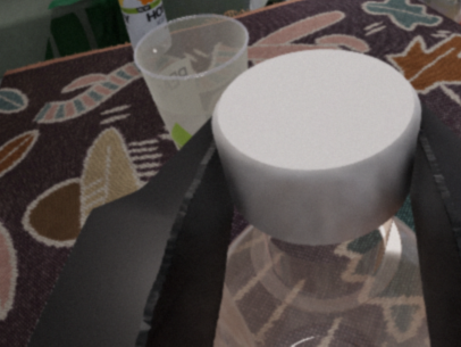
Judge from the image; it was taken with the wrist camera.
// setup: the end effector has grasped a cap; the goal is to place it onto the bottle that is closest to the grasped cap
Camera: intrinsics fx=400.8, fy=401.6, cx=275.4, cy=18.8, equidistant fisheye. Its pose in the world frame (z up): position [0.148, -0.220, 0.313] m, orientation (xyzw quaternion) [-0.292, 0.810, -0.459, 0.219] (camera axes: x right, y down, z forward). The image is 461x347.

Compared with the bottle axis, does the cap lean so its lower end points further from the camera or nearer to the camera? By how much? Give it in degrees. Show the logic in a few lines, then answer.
If it were straight, the cap would be seen about 39° from end-on
It's seen about 44° from end-on
Its rear end leans 44 - 39 = 5° further from the camera, so its lower end points nearer to the camera
=> nearer, 5 degrees
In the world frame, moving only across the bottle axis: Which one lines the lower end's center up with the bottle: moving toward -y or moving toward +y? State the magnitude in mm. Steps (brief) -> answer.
Move to the right ≈ 1.4 mm, along [-0.79, -0.62, 0.00]
Move further from the camera ≈ 3.9 mm, along [0.62, -0.79, 0.00]
y: 1.4 × -0.62 + 3.9 × -0.79 = -3.9 mm
=> -y, 3.9 mm
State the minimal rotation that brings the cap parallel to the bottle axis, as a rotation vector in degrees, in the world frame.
[-2, -4, 0]
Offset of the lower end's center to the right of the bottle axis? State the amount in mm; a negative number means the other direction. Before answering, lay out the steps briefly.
Lower end at [320, 168], bottle at [327, 241]
Gap along the axis ≈ 33.5 mm
Pushed straight on, it lands at [321, 254]
Its miss has a component of 5.8 px to the left
Scale that way ≈ 4.2 px/mm
Offset = 5.8 / 4.2 = 1.4 mm
=> -1.4
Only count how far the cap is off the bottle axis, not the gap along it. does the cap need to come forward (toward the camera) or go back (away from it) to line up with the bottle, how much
back, 3.9 mm
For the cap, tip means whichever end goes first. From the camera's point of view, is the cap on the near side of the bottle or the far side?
The near side.
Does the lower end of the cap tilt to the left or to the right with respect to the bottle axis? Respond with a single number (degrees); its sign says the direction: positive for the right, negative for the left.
2
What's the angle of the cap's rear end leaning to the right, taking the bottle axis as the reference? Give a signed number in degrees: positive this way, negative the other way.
-2
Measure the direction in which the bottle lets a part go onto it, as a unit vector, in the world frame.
[0.00, 0.00, -1.00]
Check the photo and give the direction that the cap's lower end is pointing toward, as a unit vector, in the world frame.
[-0.07, 0.04, -1.00]
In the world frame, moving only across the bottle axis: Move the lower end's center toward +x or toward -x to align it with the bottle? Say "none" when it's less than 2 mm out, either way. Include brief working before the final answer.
Move to the right ≈ 1.4 mm, along [-0.79, -0.62, 0.00]
Move further from the camera ≈ 3.9 mm, along [0.62, -0.79, 0.00]
x: 1.4 × -0.79 + 3.9 × 0.62 = 1.3 mm
=> none
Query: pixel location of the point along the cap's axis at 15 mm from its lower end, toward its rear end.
[315, 100]
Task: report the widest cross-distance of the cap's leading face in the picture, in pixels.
184 px
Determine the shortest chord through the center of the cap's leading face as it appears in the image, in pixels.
133 px
